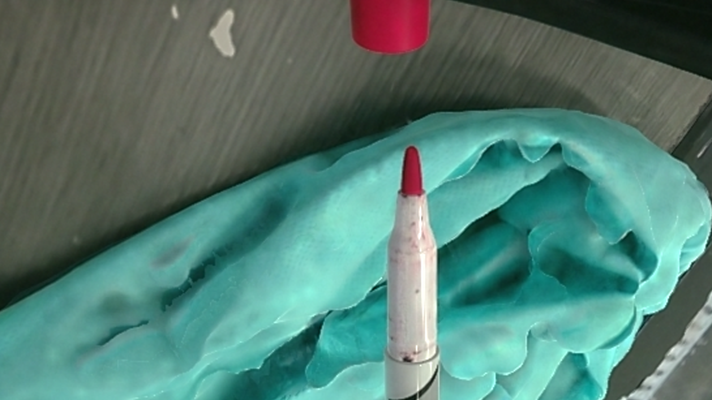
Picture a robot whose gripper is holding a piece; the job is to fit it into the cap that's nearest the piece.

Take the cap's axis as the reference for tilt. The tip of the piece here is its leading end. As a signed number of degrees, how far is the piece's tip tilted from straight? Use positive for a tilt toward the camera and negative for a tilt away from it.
-15°
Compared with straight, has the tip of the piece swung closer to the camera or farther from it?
farther
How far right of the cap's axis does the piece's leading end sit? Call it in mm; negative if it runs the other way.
3.3
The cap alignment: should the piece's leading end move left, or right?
Left
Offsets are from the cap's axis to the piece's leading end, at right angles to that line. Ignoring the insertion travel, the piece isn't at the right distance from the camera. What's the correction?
Move it farther from the camera.
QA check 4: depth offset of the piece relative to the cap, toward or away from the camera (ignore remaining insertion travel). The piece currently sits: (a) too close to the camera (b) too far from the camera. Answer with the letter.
a
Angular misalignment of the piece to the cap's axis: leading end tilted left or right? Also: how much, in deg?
Left, 1°
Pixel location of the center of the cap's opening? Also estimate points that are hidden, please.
[390, 37]
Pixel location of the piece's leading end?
[411, 145]
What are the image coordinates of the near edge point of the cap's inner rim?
[389, 51]
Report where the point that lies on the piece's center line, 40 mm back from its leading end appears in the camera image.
[411, 368]
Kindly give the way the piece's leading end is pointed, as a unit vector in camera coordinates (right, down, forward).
[0.00, -0.84, -0.54]
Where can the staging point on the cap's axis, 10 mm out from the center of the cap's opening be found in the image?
[390, 104]
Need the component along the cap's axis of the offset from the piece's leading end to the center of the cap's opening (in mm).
14.5 mm
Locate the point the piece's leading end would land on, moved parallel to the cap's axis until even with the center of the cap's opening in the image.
[413, 51]
